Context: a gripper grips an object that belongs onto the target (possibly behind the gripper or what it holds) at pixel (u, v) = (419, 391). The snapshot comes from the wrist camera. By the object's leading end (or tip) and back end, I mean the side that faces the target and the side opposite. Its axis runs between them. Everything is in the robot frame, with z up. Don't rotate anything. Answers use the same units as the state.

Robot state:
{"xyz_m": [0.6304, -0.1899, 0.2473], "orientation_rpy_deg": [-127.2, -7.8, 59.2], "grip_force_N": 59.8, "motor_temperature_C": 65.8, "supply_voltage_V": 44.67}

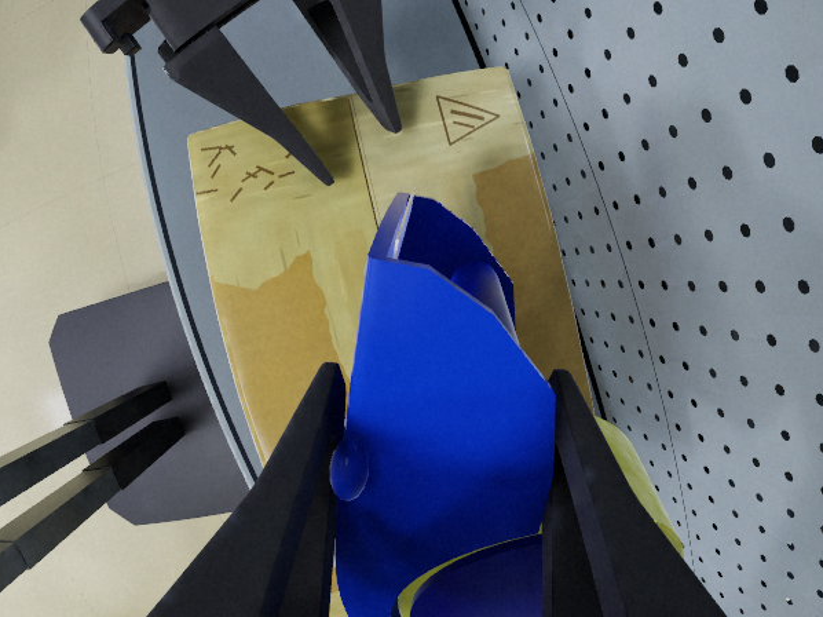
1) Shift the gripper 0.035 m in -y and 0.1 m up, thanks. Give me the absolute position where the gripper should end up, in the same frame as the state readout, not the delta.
[0.6304, -0.2249, 0.3473]

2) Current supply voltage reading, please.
44.67 V
